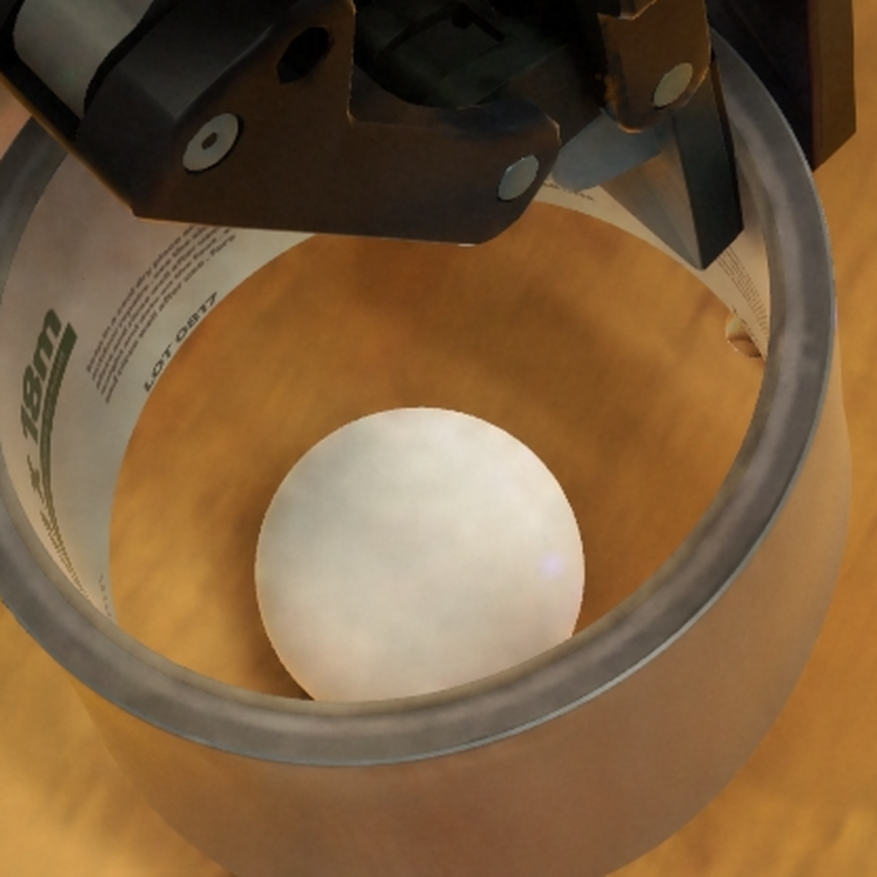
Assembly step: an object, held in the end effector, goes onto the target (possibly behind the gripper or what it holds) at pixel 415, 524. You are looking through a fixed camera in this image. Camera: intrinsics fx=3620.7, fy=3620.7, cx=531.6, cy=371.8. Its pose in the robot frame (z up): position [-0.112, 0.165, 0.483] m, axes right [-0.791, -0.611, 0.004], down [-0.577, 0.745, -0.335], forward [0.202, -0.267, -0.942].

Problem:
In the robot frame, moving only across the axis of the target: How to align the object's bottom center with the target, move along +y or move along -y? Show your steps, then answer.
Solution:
Move right ≈ -3.0 mm, along [-0.74, -0.68, 0.00]
Move to the far side ≈ 5.7 mm, along [0.68, -0.74, 0.00]
y: -3.0 × -0.68 + 5.7 × -0.74 = -2.2 mm
So: -y
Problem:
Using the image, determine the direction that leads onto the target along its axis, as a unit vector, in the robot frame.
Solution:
[0.00, 0.00, -1.00]
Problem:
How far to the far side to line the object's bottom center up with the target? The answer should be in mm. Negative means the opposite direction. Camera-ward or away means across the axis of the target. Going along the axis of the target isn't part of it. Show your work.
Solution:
Bottom at [441, 514], target at [415, 524]
Gap along the axis ≈ 21.5 mm
Pushed straight on, it lands at [444, 569]
Its miss has a component of 47.2 px to the near side
Scale that way ≈ 8.27 px/mm
Offset = 47.2 / 8.27 = 5.7 mm
So: +5.7
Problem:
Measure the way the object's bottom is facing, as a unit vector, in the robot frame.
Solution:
[-0.17, 0.00, -0.98]
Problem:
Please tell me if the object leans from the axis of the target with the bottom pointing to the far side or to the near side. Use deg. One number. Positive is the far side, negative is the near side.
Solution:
-7
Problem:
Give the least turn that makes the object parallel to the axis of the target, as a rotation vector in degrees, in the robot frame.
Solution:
[0, -10, 0]
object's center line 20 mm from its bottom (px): [411, 439]
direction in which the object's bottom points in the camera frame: [0.14, 0.43, 0.89]
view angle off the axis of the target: 17 deg
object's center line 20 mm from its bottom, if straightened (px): [437, 457]
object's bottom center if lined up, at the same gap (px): [410, 467]
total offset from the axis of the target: 6.4 mm
